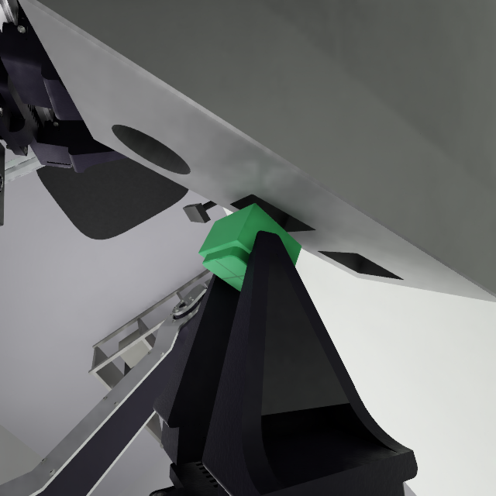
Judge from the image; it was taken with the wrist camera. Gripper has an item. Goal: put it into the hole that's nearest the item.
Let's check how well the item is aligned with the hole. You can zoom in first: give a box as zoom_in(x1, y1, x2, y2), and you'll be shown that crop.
zoom_in(150, 140, 340, 330)
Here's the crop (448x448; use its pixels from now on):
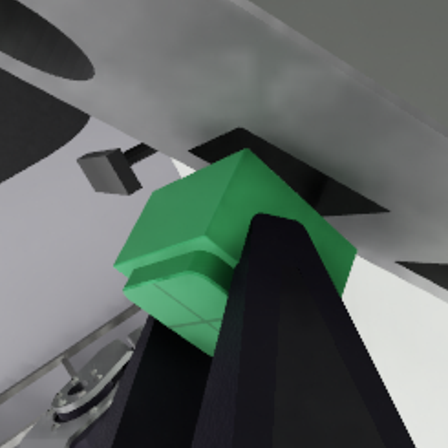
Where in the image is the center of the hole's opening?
(281, 179)
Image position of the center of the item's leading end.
(251, 220)
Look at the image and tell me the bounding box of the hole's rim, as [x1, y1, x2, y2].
[186, 126, 392, 217]
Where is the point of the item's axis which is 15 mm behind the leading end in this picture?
(224, 281)
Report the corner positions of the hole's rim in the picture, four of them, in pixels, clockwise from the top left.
(186, 151), (240, 126), (392, 212), (311, 217)
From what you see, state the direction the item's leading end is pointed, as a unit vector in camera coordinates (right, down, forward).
[0.36, -0.81, 0.47]
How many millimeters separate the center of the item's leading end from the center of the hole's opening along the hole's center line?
10.4 mm
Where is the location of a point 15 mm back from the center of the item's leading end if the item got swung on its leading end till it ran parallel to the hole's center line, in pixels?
(221, 288)
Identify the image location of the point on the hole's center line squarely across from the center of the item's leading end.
(261, 225)
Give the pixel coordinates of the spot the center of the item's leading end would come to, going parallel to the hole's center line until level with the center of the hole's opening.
(271, 173)
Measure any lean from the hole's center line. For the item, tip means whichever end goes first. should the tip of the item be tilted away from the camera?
no
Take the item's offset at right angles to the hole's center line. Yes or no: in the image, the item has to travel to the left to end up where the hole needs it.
No
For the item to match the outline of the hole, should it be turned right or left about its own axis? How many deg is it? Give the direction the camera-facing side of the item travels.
11° left
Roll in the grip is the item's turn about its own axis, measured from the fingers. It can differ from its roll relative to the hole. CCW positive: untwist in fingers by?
+10°
